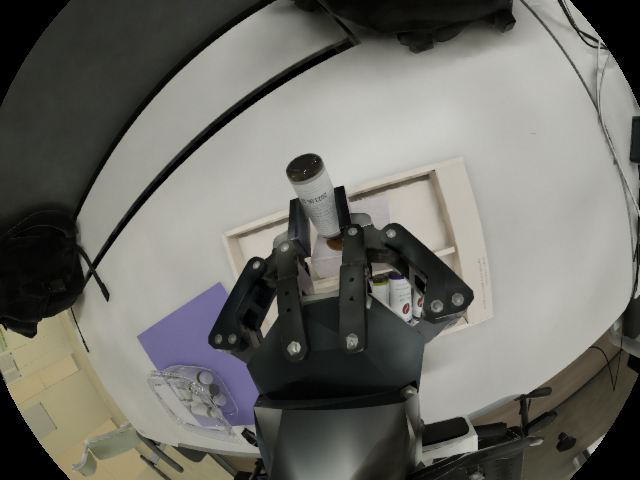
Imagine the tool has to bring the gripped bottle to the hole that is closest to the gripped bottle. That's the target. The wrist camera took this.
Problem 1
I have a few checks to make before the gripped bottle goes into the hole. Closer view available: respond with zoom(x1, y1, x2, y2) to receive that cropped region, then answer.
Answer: zoom(240, 110, 400, 270)
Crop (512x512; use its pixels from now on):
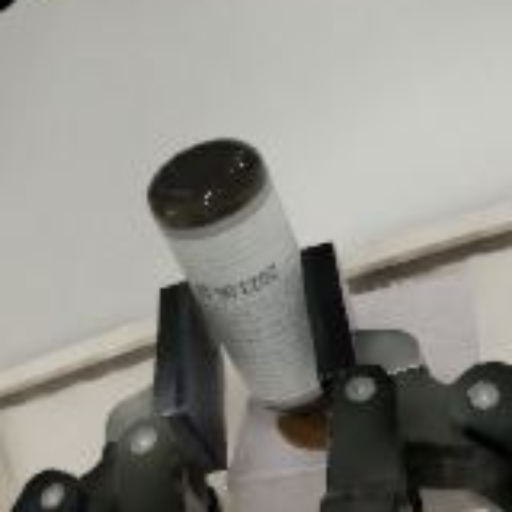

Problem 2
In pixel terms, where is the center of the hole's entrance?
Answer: (337,403)

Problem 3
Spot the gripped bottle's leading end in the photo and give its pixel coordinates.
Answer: (302,391)

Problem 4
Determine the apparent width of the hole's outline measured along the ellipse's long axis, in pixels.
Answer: 117

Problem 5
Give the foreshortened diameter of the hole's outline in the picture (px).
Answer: 72

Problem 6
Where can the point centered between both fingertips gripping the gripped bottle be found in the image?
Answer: (261,294)

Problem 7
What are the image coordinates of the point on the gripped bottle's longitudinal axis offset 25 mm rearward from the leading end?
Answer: (271,324)

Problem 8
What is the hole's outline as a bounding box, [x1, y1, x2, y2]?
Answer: [282, 365, 394, 446]

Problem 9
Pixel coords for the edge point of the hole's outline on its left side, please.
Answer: (283,427)

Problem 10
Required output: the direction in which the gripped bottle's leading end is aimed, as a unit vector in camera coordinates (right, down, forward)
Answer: [0.32, 0.57, 0.75]

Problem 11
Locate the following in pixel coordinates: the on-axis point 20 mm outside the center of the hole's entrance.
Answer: (311,340)

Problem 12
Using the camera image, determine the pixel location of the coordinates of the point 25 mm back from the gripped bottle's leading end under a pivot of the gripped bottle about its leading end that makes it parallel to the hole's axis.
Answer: (266,310)

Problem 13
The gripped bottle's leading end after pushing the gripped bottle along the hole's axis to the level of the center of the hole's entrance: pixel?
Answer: (310,408)

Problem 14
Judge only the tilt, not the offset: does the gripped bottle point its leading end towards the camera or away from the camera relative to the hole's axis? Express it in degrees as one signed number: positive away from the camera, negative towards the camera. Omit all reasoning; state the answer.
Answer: 13

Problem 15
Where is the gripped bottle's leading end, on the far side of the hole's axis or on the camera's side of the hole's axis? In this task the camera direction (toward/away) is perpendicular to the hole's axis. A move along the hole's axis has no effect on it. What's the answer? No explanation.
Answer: far side

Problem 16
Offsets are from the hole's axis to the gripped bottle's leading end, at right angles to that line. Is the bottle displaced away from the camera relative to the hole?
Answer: Yes
